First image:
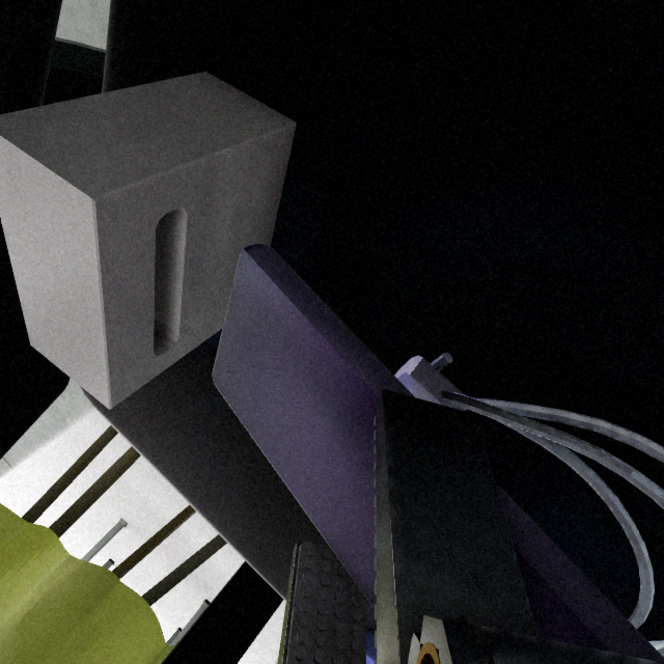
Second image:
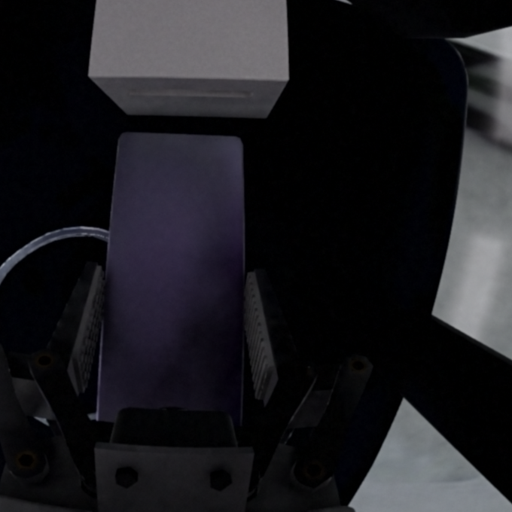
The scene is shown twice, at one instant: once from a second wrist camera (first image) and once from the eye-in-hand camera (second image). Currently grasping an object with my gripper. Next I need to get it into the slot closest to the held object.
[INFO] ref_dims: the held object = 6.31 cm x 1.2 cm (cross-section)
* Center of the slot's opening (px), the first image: (168, 290)
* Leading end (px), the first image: (234, 314)
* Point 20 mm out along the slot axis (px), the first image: (213, 322)
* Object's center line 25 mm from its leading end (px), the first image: (274, 363)
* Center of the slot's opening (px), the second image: (188, 92)
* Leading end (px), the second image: (181, 136)
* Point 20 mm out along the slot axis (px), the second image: (186, 132)
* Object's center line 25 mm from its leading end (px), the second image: (179, 181)
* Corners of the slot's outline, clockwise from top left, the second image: (122, 88), (254, 91), (251, 97), (127, 95)
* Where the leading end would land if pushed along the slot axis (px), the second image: (182, 98)
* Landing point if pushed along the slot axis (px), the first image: (191, 284)
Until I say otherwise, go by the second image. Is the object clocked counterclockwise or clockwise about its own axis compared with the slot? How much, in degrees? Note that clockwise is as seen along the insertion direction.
5.4° clockwise
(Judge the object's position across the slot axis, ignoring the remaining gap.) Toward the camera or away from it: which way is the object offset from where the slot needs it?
Away
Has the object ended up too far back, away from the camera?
Yes
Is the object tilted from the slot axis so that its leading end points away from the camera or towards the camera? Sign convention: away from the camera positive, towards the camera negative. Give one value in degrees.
18.6
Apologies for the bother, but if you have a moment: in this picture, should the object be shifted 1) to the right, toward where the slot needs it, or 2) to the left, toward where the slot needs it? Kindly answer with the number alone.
1
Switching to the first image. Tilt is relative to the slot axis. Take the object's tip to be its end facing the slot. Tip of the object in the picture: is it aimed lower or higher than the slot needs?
higher
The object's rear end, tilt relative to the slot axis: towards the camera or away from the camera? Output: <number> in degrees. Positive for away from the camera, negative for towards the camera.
-13.2
